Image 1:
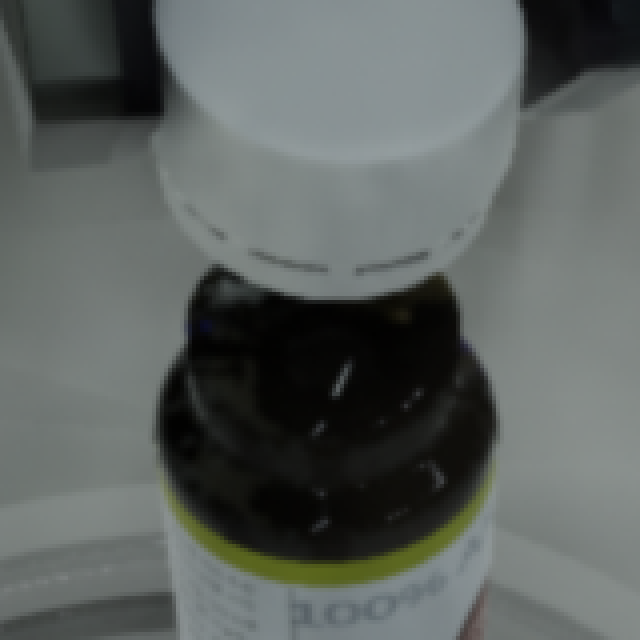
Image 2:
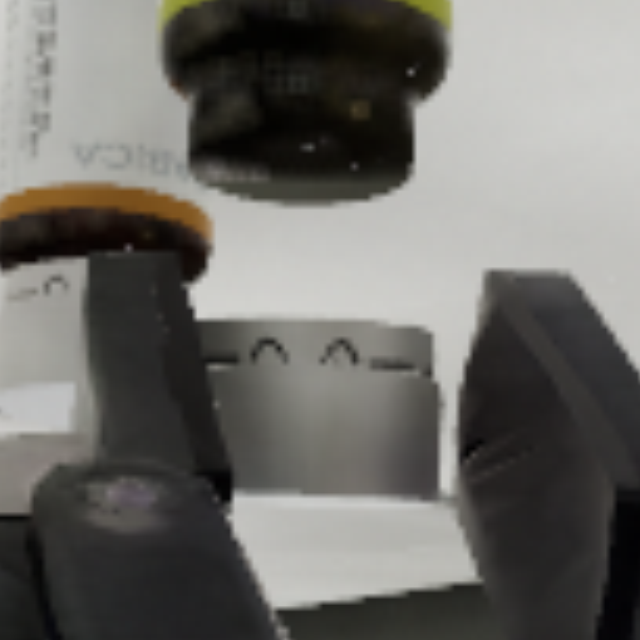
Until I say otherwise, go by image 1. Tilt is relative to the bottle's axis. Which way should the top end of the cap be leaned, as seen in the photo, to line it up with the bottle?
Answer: Left
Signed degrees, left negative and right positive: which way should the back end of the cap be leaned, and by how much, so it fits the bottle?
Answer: -4°
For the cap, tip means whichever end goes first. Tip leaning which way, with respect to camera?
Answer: Away from the camera.
